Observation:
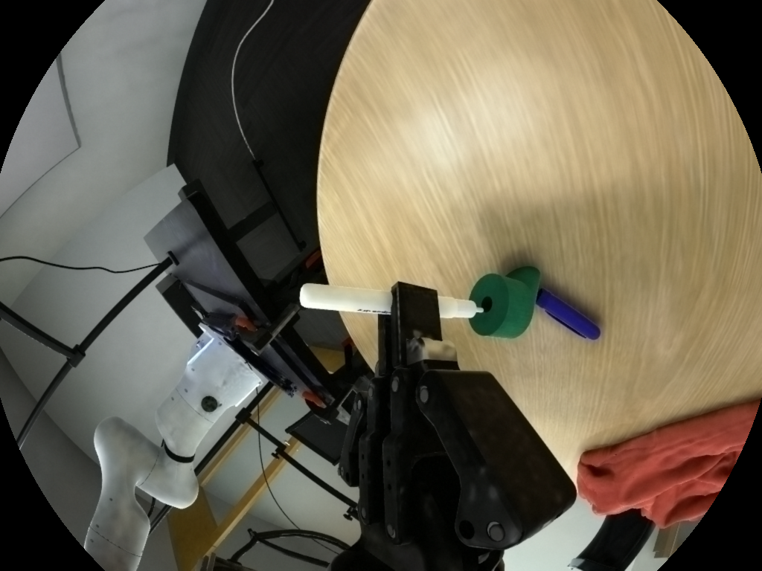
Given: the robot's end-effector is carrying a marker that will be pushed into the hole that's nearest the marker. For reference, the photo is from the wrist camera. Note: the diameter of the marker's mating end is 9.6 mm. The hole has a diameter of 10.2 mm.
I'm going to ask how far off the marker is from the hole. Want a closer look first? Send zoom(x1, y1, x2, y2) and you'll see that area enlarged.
zoom(420, 270, 520, 370)
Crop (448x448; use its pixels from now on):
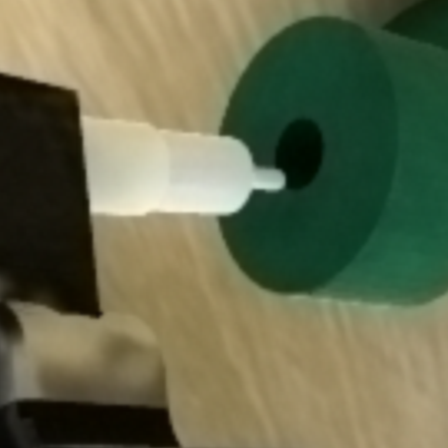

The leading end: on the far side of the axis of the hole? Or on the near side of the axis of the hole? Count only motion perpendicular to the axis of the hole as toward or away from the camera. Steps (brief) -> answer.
Leading end at [282, 179], hole at [298, 153]
Gap along the axis ≈ 7.1 mm
Pushed straight in, it lands at [320, 187]
Its miss has a component of 28.2 px to the near side
Scale that way ≈ 4.76 px/mm
Offset = 28.2 / 4.76 = 5.9 mm
So: Near side

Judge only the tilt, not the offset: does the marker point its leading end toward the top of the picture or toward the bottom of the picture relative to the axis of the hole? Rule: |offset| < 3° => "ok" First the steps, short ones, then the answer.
Leading end at [282, 179]
20 mm back along its center line: [171, 171]
If it were straight, that would be at [162, 157]
The difference has a component of 12.5 px toward the bottom of the picture
At about 8.21 px/mm, that's 12.5 / 8.21 = 1.5 mm
Its rear end leans asin(1.5 / 20) = 4° that way, so its leading end points toward the top of the picture
So: Up

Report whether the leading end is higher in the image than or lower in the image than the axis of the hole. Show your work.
Leading end at [282, 179], hole at [298, 153]
Gap along the axis ≈ 7.1 mm
Pushed straight in, it lands at [320, 187]
Its miss has a component of 28.4 px toward the bottom of the picture
Scale that way ≈ 7.34 px/mm
Offset = 28.4 / 7.34 = 3.9 mm
So: Lower

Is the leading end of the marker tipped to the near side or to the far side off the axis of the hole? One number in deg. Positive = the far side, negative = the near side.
7
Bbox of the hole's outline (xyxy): [275, 117, 323, 190]
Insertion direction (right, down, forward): [0.93, 0.19, 0.32]
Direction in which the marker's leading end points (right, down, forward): [0.90, 0.10, 0.43]
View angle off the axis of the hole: 49°
